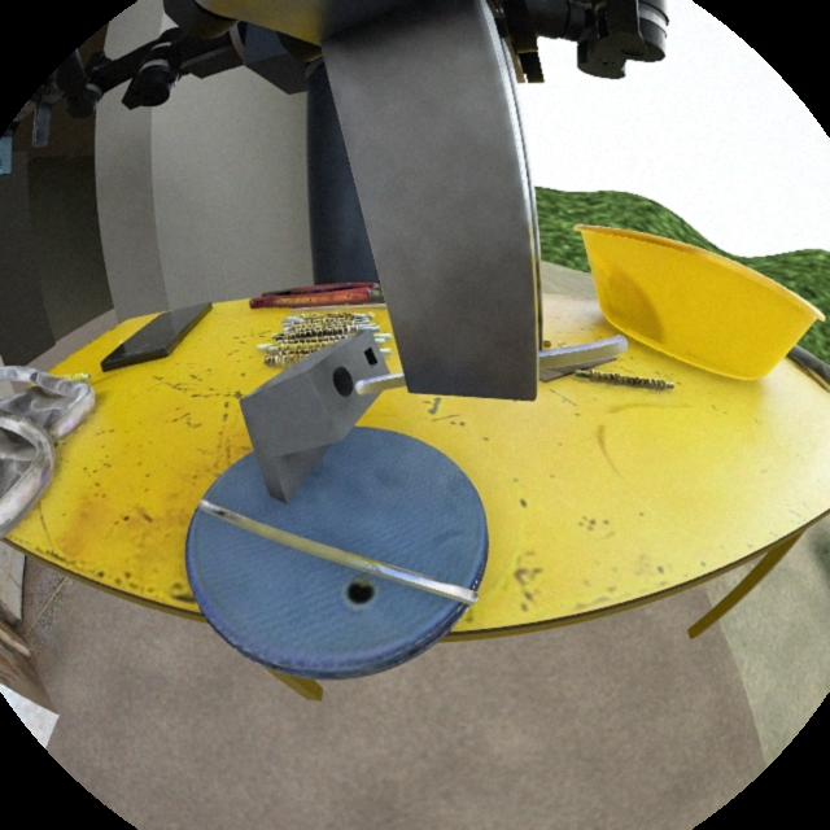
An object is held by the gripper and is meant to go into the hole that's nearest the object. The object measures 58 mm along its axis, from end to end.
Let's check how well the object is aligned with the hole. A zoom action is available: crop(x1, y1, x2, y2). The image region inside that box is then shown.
crop(300, 310, 430, 440)
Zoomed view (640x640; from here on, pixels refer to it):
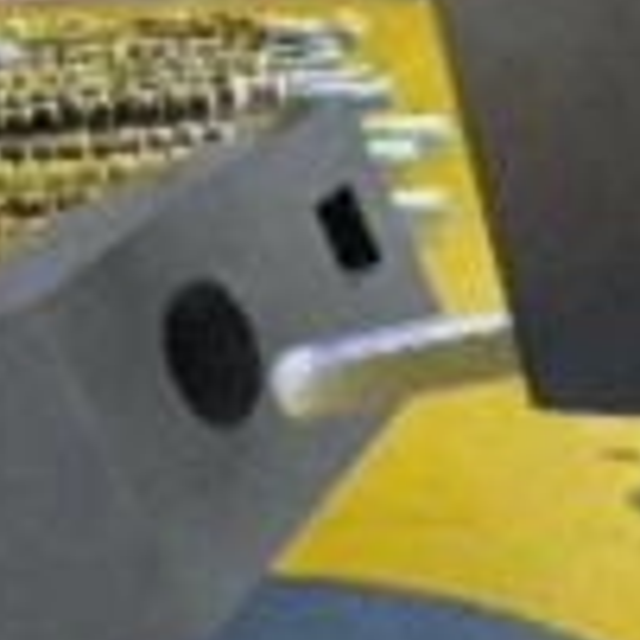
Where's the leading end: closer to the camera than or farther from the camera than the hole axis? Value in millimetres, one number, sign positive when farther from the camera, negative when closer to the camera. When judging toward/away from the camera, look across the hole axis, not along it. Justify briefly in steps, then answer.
Leading end at (286, 386), hole at (214, 353)
Gap along the axis ≈ 3.0 mm
Pushed straight in, it lands at (236, 403)
Its miss has a component of 4.6 px farther from the camera
Scale that way ≈ 11.41 px/mm
Offset = 4.6 / 11.41 = 0.4 mm
Answer: +0.4
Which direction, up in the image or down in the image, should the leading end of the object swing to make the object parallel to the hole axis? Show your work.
Leading end at (286, 386)
10 mm back along its center line: (465, 355)
If it were straight, that would be at (467, 327)
The difference has a component of 25.4 px down in the image
At about 22.57 px/mm, that's 25.4 / 22.57 = 1.1 mm
Its rear end leans asin(1.1 / 10) = 6° that way, so its leading end points up in the image
Answer: Down
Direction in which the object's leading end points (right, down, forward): [-0.88, 0.10, 0.46]
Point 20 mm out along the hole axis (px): (585, 225)
